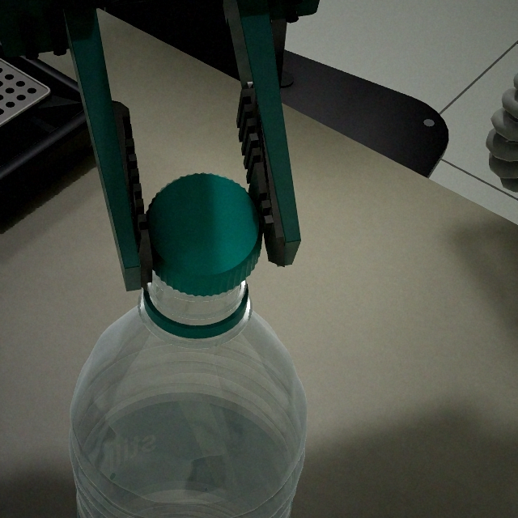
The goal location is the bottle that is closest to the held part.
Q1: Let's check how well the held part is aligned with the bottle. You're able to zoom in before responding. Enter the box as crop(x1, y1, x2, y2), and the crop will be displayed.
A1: crop(70, 150, 310, 390)
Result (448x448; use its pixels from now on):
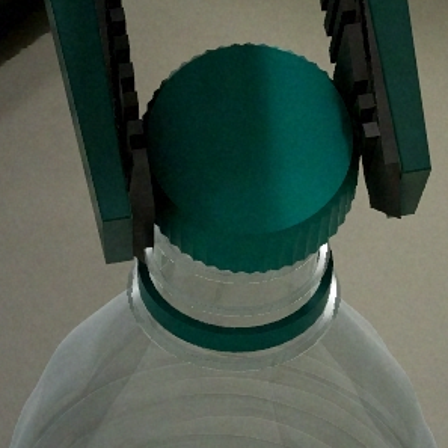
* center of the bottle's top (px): (238, 209)
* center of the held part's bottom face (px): (248, 171)
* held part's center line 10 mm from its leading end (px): (249, 143)
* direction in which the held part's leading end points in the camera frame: [-0.06, 0.38, 0.92]
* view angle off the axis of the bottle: 43.5°
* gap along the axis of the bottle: 10.9 mm
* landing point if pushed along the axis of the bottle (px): (245, 222)
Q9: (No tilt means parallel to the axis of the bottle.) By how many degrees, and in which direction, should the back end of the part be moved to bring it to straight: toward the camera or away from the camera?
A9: 21.2°, away from the camera
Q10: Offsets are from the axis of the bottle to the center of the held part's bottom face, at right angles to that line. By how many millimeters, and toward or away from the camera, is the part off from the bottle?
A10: 2.6 mm toward the camera.
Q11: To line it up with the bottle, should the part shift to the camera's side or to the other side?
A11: the other side
